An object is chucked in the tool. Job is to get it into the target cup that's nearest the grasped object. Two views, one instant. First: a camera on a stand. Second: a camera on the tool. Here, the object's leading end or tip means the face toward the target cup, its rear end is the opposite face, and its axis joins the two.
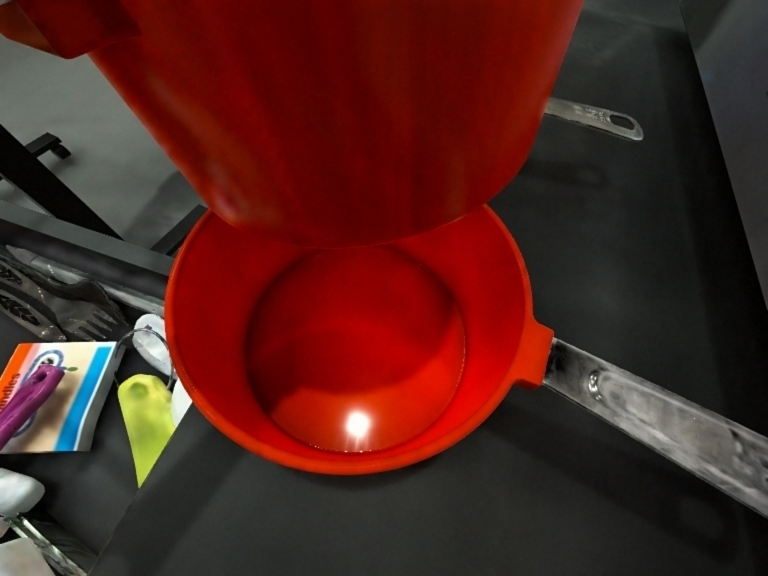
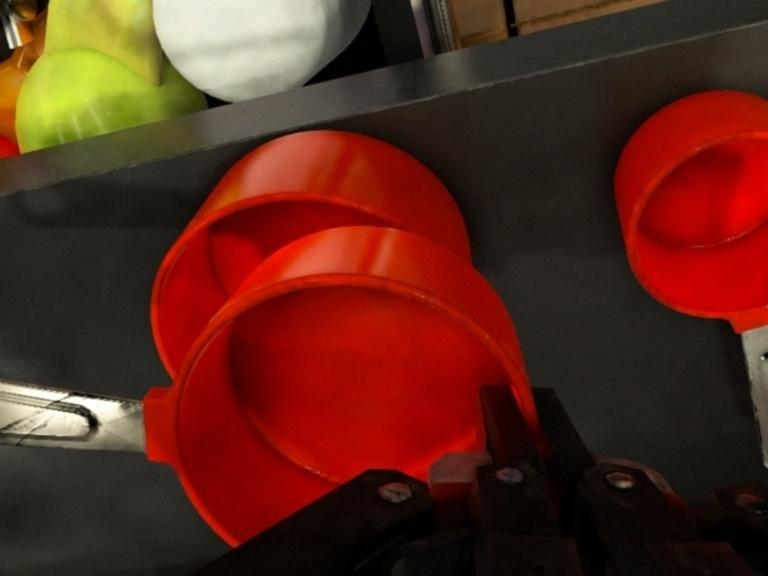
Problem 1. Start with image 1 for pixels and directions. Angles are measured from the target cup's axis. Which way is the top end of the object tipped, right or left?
It's tipped left.
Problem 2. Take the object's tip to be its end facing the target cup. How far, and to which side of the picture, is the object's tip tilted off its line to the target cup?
9° to the right
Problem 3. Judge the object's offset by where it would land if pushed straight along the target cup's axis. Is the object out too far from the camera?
Yes
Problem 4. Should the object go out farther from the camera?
No
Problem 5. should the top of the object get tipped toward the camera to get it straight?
yes
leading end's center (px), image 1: [360, 130]
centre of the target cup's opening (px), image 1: [356, 269]
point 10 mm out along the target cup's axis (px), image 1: [355, 245]
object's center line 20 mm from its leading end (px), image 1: [340, 15]
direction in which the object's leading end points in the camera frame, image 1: [0.10, 0.57, 0.82]
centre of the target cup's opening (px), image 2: [312, 341]
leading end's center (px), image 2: [369, 366]
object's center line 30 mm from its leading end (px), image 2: [353, 437]
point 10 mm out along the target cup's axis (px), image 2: [306, 365]
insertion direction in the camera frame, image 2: [0.09, -0.55, 0.83]
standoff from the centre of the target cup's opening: 23.1 mm
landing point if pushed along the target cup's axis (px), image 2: [378, 310]
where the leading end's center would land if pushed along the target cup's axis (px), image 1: [360, 205]
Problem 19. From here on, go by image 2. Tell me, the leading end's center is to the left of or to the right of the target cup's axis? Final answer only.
right
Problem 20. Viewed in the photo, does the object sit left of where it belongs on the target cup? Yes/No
No
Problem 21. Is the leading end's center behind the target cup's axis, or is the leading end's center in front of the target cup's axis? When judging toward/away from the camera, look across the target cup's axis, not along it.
in front
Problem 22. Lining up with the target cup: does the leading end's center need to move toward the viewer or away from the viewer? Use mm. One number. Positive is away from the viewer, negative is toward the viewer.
14.7
